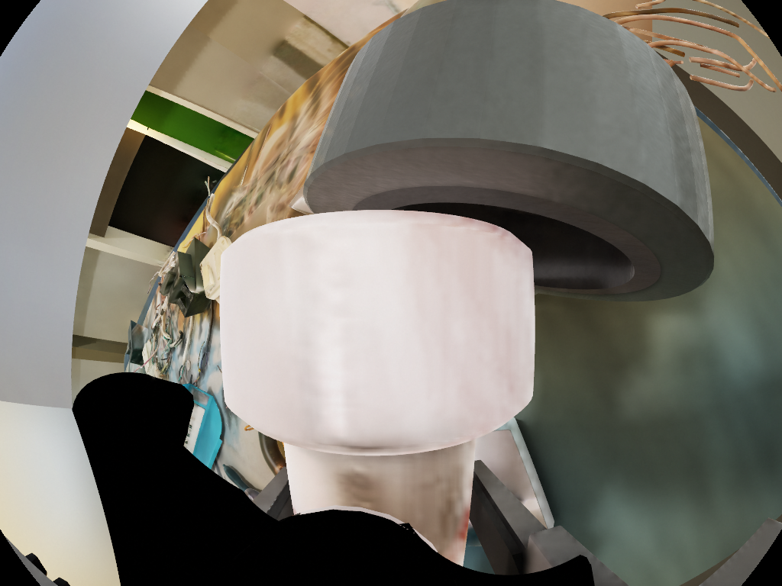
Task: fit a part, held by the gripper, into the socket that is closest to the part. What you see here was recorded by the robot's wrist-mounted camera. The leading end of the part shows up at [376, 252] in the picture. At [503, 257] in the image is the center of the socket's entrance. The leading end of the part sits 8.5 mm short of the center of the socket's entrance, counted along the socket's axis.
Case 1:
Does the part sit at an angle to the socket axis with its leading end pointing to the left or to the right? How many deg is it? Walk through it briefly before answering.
Leading end at [376, 252]
50 mm back along its center line: [379, 448]
If it were straight, that would be at [332, 442]
The difference has a component of 47.3 px to the right
At about 3.87 px/mm, that's 47.3 / 3.87 = 12.2 mm
Its back end leans asin(12.2 / 50) = 14° that way, so its leading end points to the left
So: left, 14°
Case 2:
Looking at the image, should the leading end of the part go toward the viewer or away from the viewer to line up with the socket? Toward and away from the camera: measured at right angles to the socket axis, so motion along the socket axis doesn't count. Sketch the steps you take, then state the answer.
Leading end at [376, 252], socket at [503, 257]
Gap along the axis ≈ 8.5 mm
Pushed straight in, it lands at [384, 219]
Its miss has a component of 11.8 px toward the viewer
Scale that way ≈ 0.96 px/mm
Offset = 11.8 / 0.96 = 12.3 mm
So: away
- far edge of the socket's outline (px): [482, 275]
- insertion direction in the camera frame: [0.23, -0.97, 0.05]
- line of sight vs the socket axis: 77°
